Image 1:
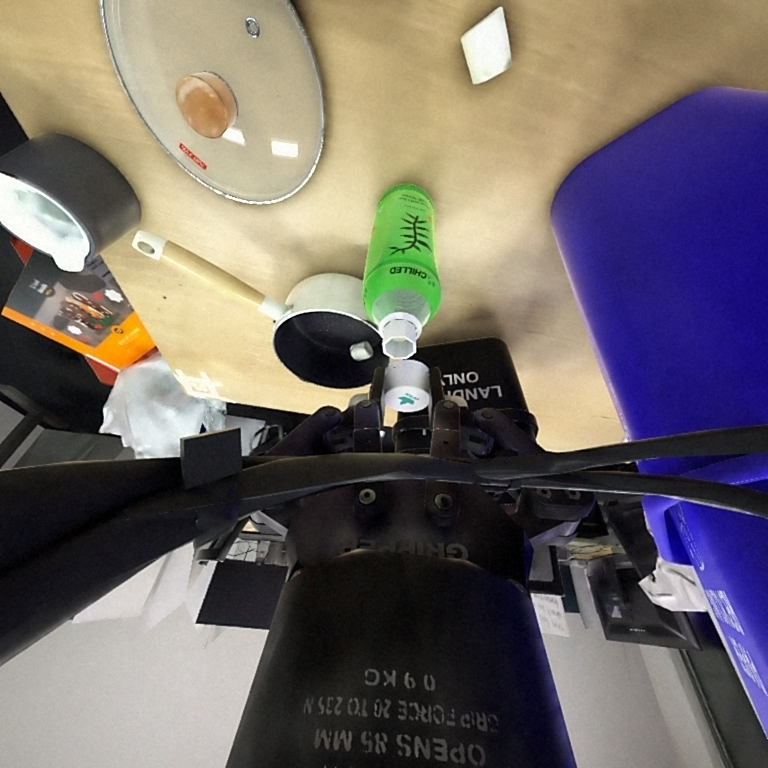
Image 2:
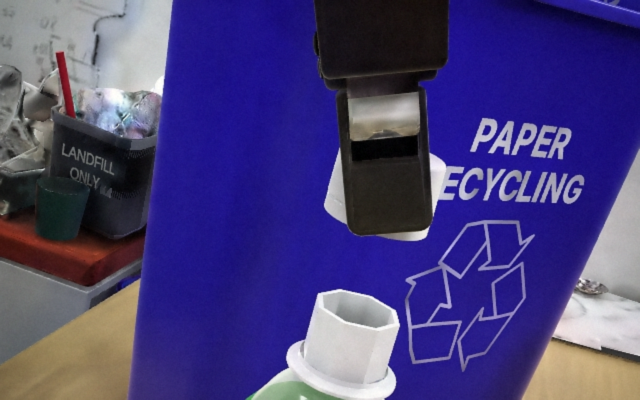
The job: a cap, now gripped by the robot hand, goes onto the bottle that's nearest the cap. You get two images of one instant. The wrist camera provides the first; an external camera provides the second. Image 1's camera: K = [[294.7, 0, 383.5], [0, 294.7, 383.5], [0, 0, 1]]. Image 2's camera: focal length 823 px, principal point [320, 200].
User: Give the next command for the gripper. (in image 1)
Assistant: Shift the cap 6.0 mm left and 1.8 mm to the far side. Then slide it straight on.
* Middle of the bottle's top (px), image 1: [399, 348]
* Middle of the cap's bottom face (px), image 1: [407, 374]
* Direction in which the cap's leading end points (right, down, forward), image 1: [0.05, -0.81, 0.58]
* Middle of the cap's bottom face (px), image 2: [375, 219]
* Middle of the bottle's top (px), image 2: [358, 309]
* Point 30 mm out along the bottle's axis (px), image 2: [386, 210]
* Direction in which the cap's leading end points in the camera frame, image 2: [-0.25, 0.93, 0.27]
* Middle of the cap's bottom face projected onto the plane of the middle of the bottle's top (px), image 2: [352, 299]
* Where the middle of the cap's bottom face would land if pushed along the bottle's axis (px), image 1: [407, 346]
